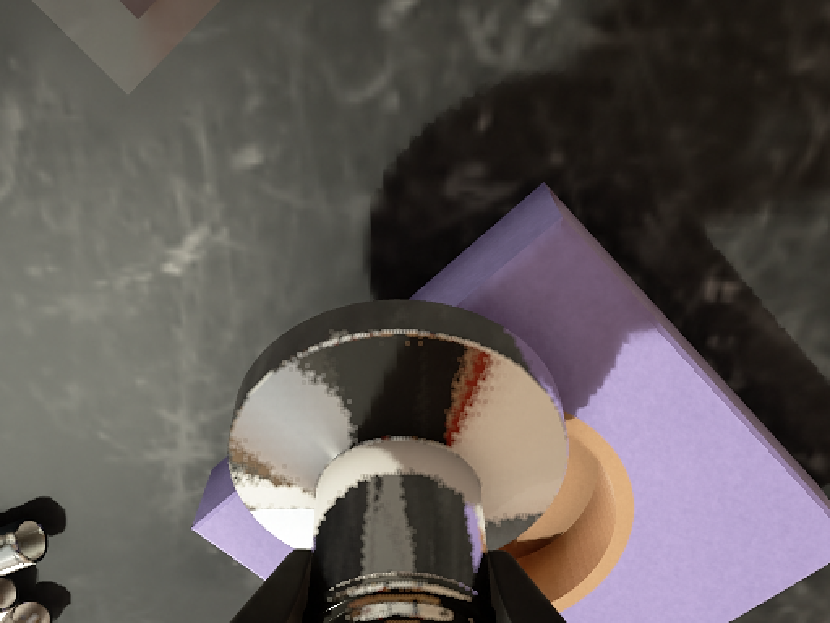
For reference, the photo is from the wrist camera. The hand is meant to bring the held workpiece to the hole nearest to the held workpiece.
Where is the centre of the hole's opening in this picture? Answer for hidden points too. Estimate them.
[480, 524]
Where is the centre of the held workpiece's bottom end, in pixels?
[398, 433]
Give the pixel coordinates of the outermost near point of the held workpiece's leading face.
[383, 298]
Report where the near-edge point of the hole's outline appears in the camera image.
[475, 411]
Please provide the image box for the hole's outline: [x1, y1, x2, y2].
[345, 411, 615, 620]
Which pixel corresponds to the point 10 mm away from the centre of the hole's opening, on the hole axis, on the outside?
[484, 558]
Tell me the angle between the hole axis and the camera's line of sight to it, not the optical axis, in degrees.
42
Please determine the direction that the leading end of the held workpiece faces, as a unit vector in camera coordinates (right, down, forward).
[-0.02, -0.58, 0.82]
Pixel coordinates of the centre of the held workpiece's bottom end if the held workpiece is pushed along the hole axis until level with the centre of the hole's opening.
[399, 384]
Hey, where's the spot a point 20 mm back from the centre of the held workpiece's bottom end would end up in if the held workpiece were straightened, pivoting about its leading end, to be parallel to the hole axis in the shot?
[397, 511]
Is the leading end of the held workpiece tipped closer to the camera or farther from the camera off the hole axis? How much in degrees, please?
9 degrees closer
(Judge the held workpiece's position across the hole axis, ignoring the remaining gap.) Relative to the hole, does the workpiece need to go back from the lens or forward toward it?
Back from the lens, 36 mm.
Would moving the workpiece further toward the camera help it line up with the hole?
No
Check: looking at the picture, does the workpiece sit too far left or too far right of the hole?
Too far left
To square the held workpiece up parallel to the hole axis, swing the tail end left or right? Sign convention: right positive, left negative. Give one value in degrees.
0
